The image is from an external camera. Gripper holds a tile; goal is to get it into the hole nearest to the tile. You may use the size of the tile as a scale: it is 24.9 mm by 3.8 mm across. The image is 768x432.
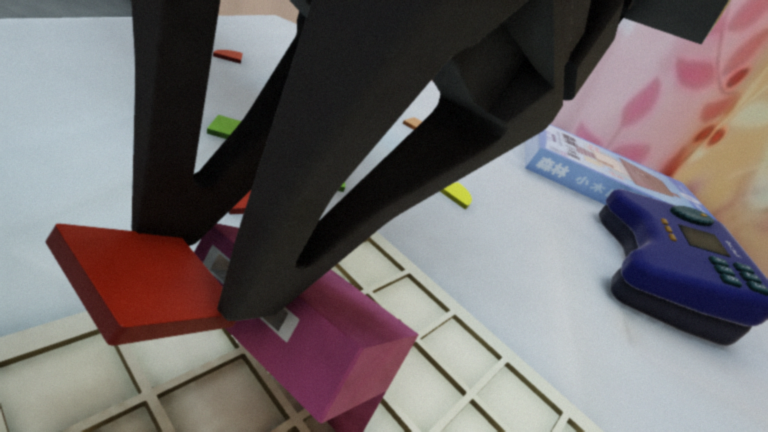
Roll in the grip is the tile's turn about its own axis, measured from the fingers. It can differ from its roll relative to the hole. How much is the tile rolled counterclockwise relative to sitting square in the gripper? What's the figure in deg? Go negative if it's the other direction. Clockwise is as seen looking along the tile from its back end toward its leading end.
-4.1
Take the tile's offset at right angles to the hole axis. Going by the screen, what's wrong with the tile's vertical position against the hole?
It's high
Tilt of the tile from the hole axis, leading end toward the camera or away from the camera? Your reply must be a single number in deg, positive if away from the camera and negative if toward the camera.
2.3
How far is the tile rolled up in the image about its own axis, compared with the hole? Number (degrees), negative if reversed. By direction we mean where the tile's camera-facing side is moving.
-8.8
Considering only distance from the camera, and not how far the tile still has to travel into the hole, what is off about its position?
It is too far from the camera
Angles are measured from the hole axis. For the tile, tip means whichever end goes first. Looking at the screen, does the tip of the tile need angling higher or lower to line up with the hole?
Lower
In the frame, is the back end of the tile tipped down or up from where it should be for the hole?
down
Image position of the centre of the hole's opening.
(246, 289)
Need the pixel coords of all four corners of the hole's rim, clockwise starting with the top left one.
(218, 252), (288, 313), (278, 331), (210, 269)
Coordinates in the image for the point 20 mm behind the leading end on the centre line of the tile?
(110, 279)
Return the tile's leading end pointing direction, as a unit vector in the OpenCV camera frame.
[0.39, 0.13, 0.91]
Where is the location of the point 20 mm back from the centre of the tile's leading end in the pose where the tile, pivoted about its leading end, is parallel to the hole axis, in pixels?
(108, 275)
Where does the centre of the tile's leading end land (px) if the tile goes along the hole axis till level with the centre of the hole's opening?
(239, 280)
